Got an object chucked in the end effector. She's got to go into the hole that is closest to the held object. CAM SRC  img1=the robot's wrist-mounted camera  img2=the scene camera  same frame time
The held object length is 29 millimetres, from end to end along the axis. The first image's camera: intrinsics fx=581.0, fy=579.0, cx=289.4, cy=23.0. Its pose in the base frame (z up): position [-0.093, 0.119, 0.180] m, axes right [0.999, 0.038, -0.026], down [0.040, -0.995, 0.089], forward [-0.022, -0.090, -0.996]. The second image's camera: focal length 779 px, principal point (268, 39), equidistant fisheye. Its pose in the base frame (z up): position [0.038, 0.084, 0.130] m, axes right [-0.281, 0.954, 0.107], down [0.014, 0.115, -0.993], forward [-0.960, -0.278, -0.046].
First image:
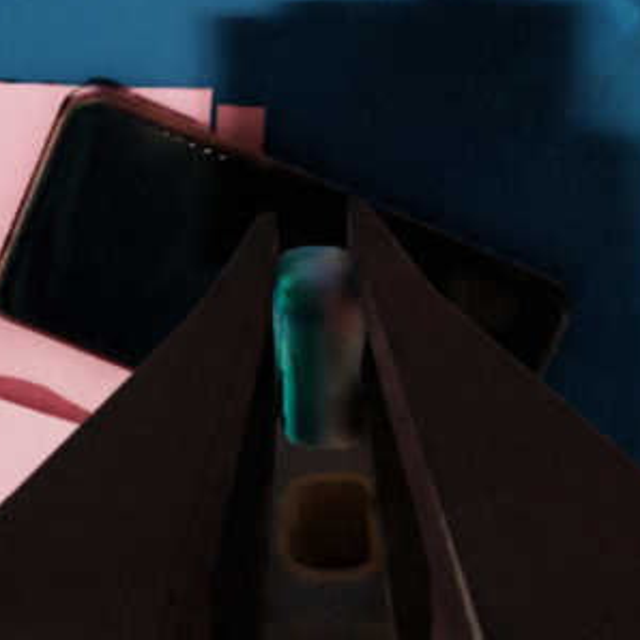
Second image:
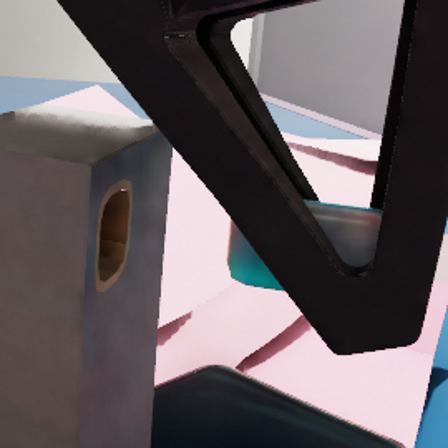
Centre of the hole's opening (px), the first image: (331, 521)
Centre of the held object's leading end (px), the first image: (323, 422)
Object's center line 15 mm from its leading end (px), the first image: (320, 338)
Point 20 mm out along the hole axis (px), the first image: (321, 415)
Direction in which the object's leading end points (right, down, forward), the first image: [0.04, 0.99, 0.10]
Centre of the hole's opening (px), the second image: (114, 234)
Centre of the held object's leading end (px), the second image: (232, 235)
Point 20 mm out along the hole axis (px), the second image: (221, 253)
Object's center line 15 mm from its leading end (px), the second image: (317, 248)
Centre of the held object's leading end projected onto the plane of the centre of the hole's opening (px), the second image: (115, 215)
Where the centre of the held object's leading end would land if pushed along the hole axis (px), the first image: (334, 542)
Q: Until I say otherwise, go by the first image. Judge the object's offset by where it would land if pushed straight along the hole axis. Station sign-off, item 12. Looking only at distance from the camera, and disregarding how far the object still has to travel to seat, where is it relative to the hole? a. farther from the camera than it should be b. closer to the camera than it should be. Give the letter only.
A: b
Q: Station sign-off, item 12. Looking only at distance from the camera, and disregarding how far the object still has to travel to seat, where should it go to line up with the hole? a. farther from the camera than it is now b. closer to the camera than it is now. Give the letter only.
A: a
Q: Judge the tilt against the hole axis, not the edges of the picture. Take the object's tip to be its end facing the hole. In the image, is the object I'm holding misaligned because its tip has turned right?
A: No
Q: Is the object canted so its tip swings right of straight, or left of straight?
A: Left
